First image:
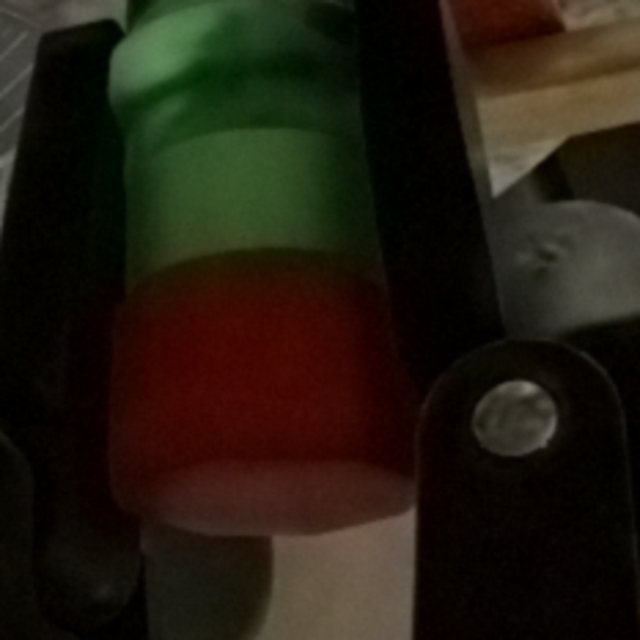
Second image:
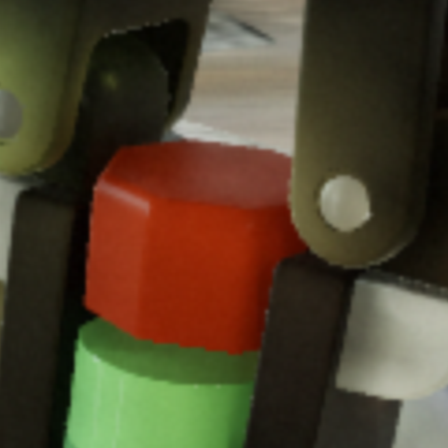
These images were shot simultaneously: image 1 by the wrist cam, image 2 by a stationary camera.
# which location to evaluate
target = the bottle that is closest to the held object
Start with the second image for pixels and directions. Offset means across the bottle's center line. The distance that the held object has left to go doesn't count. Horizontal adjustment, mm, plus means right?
-1 mm

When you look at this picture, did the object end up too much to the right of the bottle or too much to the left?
right

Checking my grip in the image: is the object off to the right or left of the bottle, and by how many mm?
Right, 1 mm

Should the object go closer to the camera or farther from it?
Closer

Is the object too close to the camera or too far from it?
Too far

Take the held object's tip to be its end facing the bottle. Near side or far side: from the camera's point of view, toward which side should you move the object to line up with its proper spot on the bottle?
Near side
